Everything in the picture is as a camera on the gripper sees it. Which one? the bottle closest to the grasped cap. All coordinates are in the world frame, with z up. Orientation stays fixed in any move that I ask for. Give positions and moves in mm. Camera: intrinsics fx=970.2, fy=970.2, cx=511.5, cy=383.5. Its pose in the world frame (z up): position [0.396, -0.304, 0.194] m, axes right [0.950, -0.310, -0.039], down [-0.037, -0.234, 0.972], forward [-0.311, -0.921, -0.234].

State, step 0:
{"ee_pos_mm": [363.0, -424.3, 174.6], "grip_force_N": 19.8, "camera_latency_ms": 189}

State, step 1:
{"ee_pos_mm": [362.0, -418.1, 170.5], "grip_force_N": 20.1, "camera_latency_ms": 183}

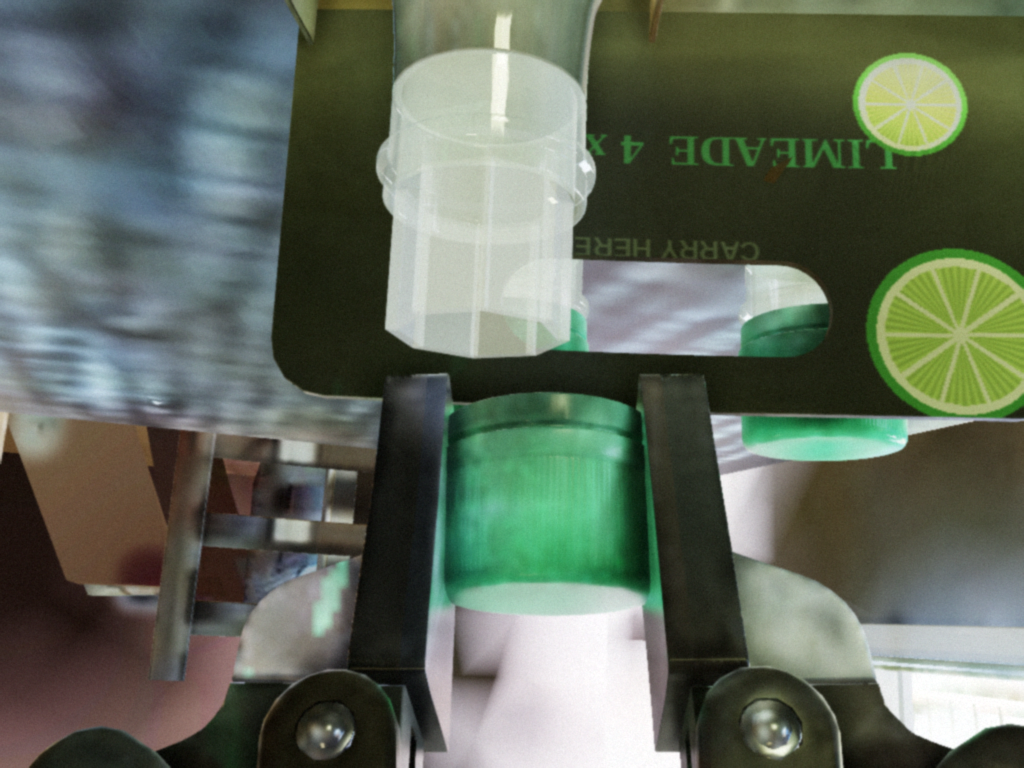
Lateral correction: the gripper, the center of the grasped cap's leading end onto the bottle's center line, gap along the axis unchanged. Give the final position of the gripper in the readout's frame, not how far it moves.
[357.2, -406.1, 170.5]
